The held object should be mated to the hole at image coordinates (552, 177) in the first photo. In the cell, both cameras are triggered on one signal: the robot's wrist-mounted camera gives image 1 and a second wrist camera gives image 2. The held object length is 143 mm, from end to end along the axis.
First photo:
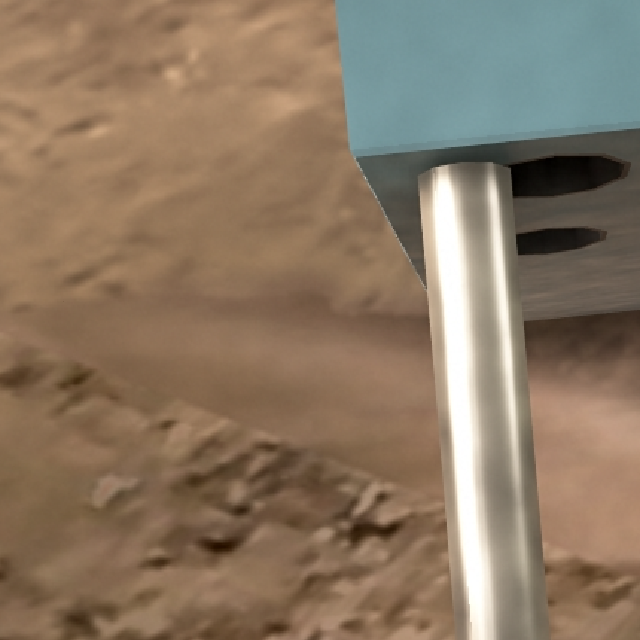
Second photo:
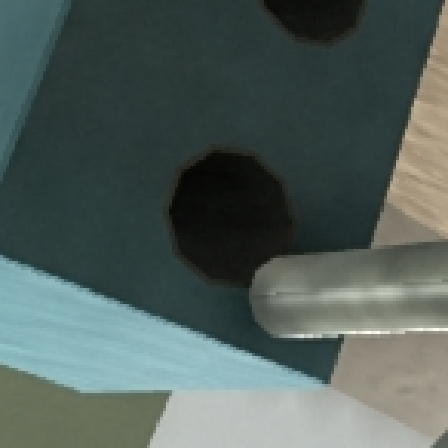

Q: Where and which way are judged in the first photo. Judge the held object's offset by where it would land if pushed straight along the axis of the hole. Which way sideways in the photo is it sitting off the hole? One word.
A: left
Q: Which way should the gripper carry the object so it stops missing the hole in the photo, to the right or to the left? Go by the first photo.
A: It should carry it to the right.
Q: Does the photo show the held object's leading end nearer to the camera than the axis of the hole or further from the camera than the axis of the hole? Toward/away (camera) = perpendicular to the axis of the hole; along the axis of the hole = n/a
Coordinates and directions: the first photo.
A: Nearer
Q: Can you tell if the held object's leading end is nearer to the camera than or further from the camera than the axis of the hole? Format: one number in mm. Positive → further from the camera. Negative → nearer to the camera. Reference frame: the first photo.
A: -6
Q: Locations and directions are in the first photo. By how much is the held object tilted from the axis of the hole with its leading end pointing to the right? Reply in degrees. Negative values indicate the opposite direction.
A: 1
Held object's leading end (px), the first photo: [464, 176]
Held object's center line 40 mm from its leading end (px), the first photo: [500, 604]
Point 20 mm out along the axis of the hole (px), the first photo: [574, 377]
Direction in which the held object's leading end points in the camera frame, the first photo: [-0.08, -1.00, 0.04]
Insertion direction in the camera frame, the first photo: [-0.10, -0.99, 0.04]
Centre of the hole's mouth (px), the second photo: [231, 217]
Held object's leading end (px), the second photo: [284, 297]
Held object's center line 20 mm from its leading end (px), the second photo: [404, 288]
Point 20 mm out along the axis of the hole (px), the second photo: [347, 201]
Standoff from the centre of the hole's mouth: 1 mm
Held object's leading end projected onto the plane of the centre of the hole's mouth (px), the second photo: [281, 297]
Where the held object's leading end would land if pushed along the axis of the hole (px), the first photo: [464, 169]
